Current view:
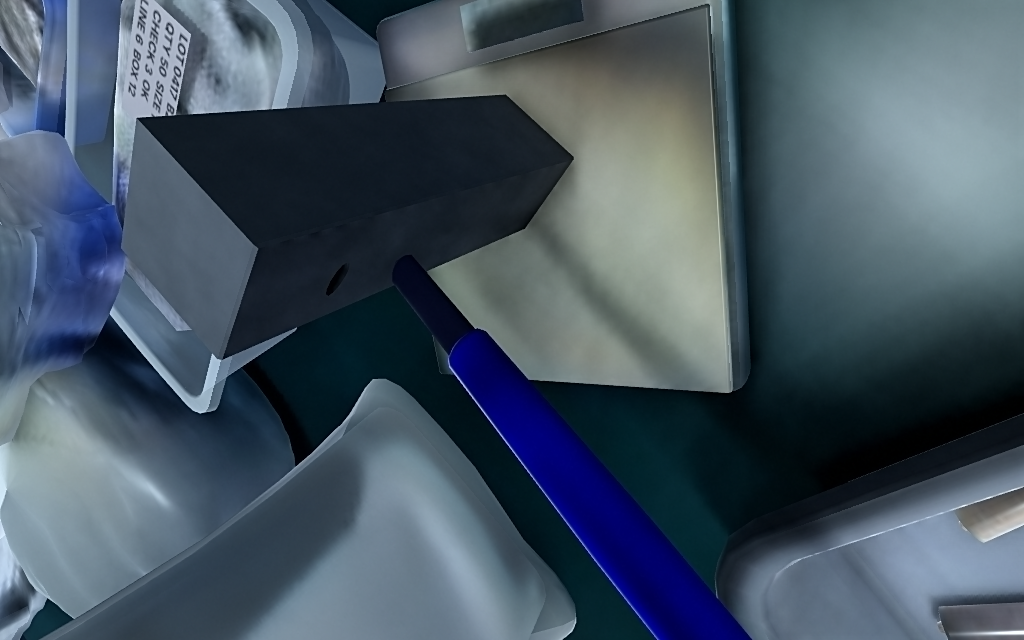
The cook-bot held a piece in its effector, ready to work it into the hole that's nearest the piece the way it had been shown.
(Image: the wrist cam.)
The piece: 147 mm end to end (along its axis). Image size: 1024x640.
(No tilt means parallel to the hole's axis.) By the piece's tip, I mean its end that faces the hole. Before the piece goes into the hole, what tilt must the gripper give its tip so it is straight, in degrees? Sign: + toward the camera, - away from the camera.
+6°

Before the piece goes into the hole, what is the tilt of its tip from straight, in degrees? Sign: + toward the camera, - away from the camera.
-6°

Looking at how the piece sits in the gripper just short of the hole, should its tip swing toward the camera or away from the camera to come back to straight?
Its tip should swing 6° toward the camera.

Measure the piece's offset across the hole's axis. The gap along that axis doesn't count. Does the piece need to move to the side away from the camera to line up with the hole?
Yes

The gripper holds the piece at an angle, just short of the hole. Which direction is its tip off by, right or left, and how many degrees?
Right, 5 degrees

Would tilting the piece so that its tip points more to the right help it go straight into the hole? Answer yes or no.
no

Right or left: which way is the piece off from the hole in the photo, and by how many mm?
Right, 9.8 mm

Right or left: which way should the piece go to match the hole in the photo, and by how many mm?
Left, 9.8 mm
